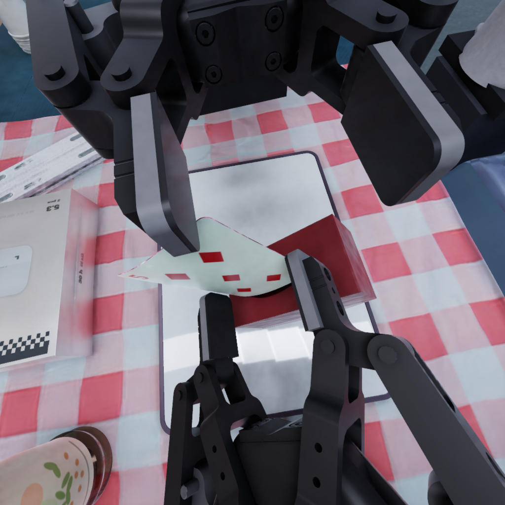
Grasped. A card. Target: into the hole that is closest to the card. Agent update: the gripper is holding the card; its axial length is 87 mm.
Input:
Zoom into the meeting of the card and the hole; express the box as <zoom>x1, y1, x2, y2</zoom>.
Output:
<zoom>120, 160, 410, 450</zoom>
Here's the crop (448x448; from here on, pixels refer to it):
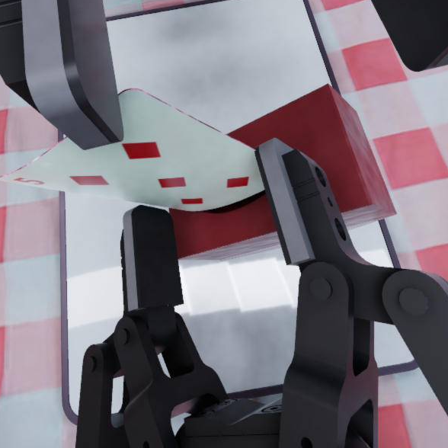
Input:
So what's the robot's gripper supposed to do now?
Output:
Swing the card's tail end 3° farther from the camera, pivoting on its leading end. Shift the card 3.1 mm farther from the camera. Then guide it straight in.
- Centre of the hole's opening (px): [242, 196]
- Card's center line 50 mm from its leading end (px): [158, 174]
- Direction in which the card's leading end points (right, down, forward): [0.59, 0.26, 0.76]
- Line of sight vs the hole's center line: 34°
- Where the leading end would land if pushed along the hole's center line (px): [248, 198]
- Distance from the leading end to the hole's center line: 3.1 mm
